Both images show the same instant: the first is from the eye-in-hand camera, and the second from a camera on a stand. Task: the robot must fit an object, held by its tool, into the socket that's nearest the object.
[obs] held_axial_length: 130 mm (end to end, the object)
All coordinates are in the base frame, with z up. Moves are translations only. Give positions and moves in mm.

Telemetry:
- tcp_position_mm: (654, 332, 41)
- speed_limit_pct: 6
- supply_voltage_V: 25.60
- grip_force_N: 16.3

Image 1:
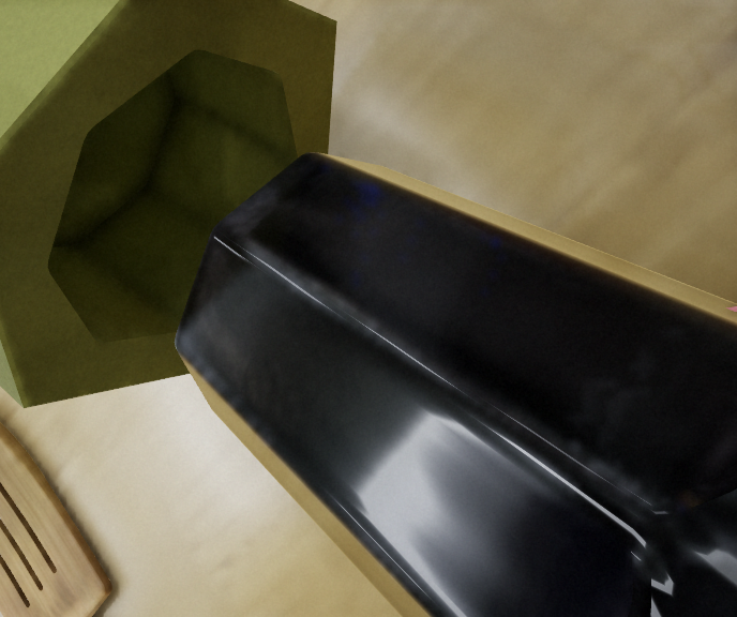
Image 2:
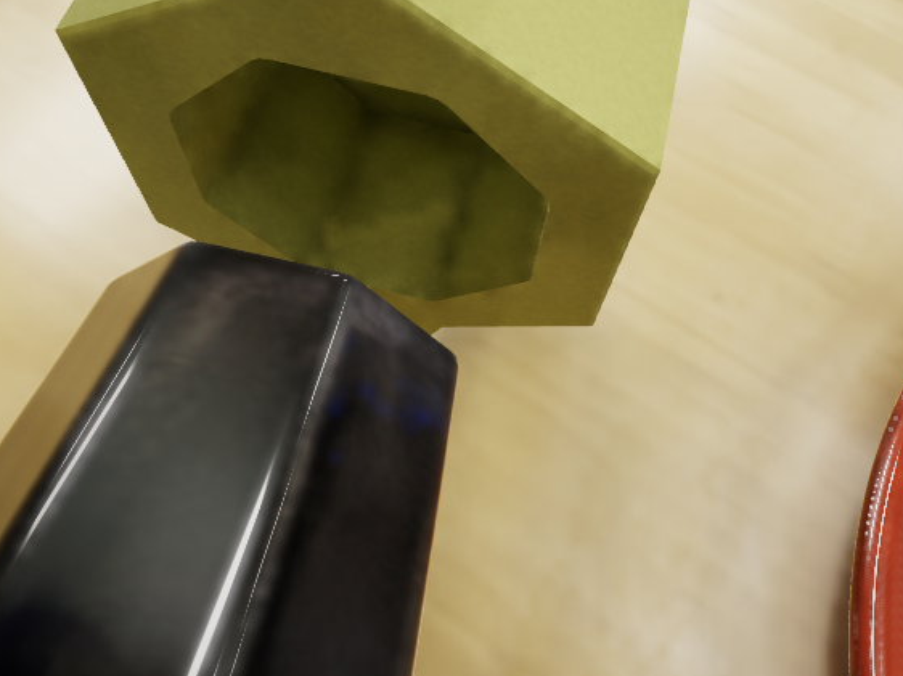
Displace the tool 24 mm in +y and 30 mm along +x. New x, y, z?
(684, 356, 41)
